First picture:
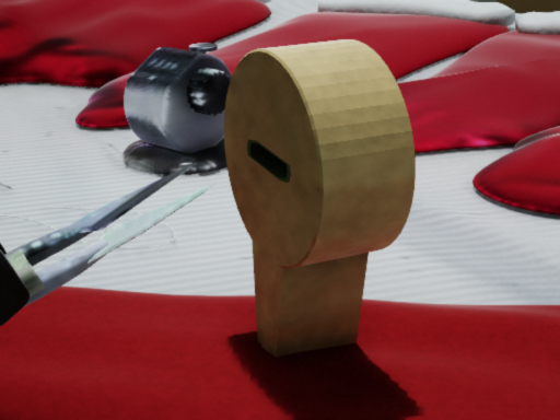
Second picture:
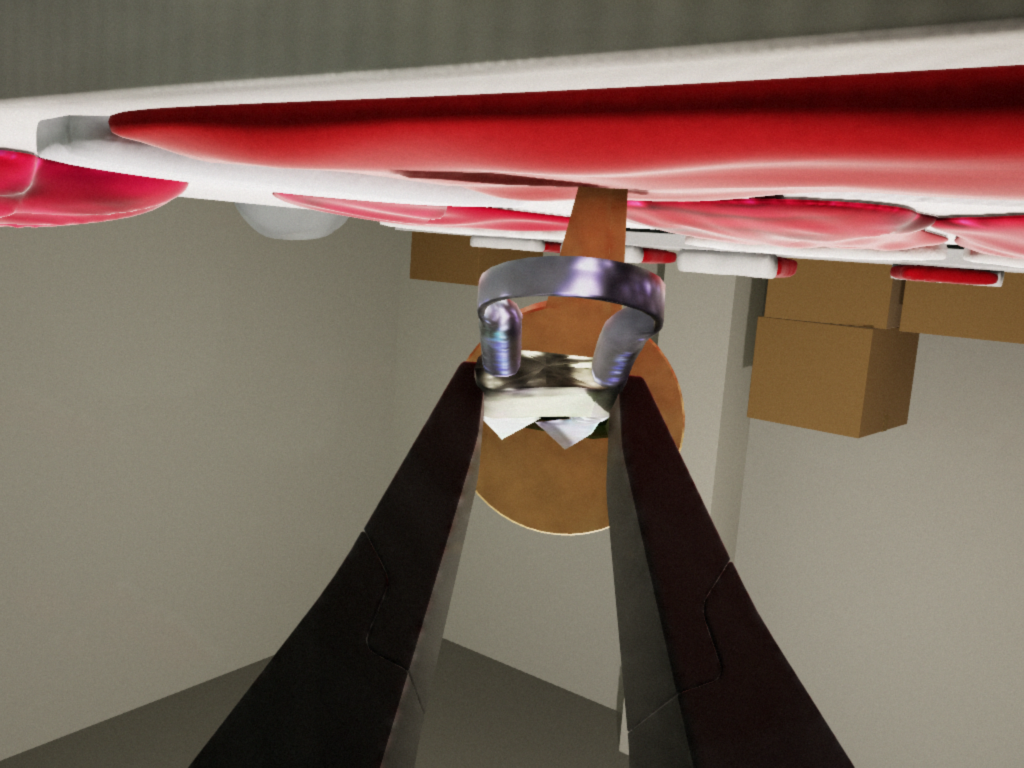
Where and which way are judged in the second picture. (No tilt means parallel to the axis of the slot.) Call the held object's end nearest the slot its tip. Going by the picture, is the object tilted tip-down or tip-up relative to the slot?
tip-down
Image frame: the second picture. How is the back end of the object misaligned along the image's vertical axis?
Tilted up
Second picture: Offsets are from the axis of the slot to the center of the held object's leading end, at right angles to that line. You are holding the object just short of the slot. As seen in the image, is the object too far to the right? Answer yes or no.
No
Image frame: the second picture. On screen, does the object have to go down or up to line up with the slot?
Up
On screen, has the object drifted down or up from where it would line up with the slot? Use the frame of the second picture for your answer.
Down
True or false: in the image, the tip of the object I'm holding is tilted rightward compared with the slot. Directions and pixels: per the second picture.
False
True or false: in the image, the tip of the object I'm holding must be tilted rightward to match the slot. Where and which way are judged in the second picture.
True
